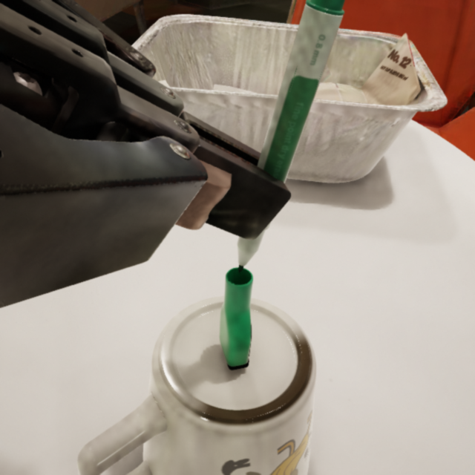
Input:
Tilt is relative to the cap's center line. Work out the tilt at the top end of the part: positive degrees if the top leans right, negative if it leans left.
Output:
+10°
